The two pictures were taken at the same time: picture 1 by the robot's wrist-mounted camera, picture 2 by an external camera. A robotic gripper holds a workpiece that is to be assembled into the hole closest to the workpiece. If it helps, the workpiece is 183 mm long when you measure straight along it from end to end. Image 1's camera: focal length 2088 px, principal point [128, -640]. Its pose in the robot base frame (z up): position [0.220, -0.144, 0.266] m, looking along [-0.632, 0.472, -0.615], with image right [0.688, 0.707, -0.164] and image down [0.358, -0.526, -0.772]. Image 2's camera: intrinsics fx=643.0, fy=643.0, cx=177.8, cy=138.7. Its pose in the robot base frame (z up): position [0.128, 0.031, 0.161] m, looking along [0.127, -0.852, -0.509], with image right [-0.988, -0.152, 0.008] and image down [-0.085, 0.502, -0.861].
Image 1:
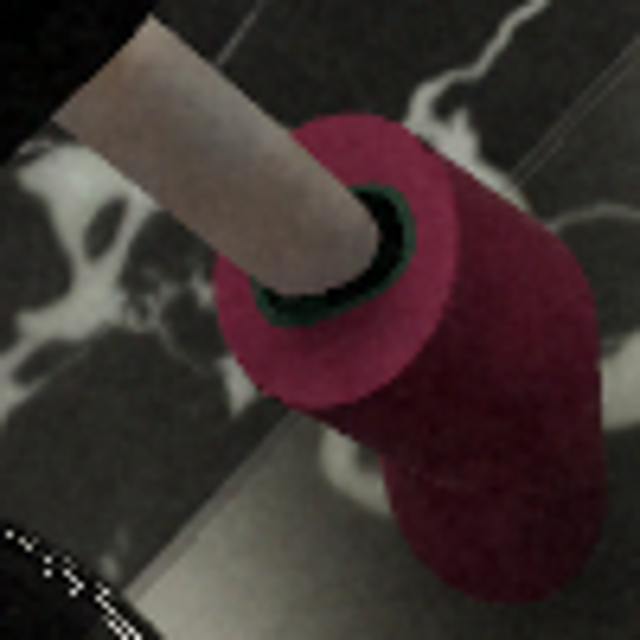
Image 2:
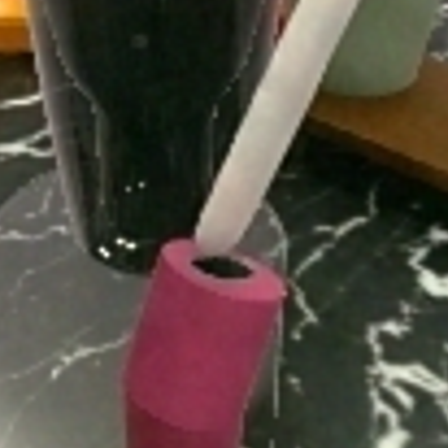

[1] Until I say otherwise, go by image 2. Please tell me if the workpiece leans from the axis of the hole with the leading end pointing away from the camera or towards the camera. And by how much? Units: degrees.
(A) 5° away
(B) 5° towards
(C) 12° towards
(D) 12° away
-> A
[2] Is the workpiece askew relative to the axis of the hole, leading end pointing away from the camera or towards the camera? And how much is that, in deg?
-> Away, 5°
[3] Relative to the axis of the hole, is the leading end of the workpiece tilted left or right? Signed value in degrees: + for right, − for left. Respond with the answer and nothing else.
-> -7
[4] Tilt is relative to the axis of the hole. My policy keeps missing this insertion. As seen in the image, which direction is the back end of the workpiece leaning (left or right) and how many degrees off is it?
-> Right, 7 degrees
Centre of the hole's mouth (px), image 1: [331, 254]
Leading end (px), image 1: [343, 271]
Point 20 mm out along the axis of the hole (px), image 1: [222, 187]
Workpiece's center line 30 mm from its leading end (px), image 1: [169, 123]
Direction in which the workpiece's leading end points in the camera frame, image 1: [0.58, 0.66, 0.47]
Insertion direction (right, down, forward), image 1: [0.58, 0.57, 0.59]
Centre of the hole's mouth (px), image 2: [223, 267]
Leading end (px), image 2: [209, 252]
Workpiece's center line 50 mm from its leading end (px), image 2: [308, 43]
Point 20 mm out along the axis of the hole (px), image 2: [251, 183]
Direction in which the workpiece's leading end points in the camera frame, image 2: [-0.38, 0.89, 0.25]
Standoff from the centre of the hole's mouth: 2.3 mm
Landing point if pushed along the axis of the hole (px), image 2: [206, 261]
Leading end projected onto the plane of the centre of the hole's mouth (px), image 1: [355, 279]
